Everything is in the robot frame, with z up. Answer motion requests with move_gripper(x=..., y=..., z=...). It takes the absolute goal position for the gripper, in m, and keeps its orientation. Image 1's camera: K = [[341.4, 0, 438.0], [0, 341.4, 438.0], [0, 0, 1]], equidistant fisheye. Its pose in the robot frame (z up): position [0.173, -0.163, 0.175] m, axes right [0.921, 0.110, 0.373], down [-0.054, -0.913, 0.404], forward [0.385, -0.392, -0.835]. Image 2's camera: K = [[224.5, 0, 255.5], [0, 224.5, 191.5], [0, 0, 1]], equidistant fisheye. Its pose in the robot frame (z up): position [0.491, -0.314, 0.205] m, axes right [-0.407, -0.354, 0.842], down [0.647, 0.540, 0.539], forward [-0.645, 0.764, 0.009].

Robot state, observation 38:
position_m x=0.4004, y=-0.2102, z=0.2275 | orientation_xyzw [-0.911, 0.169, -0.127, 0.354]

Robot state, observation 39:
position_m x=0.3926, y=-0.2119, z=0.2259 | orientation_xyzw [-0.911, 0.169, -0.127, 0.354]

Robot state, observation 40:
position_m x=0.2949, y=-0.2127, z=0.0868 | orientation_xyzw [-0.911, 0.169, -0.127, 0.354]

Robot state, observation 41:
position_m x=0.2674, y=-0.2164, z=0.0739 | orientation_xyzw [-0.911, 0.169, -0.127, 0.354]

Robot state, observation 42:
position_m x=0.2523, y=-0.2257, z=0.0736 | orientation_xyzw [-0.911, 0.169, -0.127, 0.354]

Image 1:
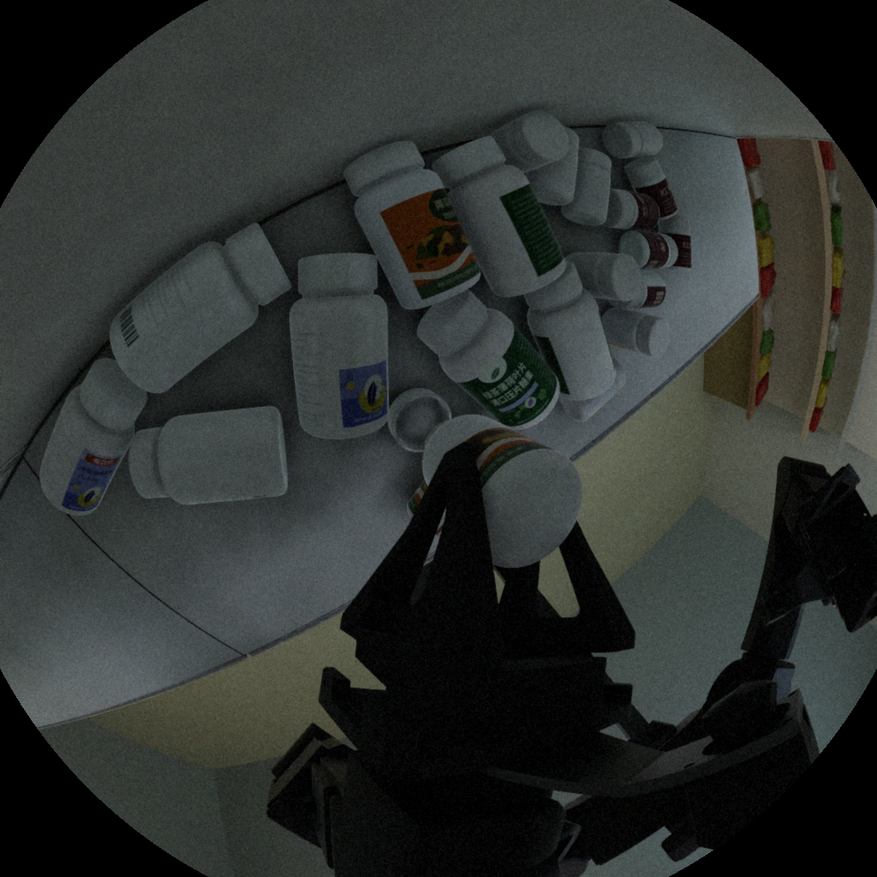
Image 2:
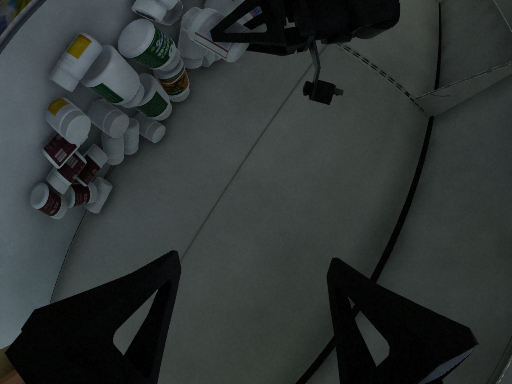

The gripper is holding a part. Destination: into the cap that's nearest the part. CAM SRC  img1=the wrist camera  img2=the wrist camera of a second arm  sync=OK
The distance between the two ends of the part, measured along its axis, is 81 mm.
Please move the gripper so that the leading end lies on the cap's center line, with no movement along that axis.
move_gripper(x=0.2475, y=-0.2250, z=0.0736)

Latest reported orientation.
[-0.911, 0.169, -0.127, 0.354]

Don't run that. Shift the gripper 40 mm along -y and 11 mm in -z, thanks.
move_gripper(x=0.2523, y=-0.2657, z=0.0626)

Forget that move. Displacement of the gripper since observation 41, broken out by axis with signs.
x=-0.0151, y=-0.0093, z=-0.0003

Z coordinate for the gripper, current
0.0736 m
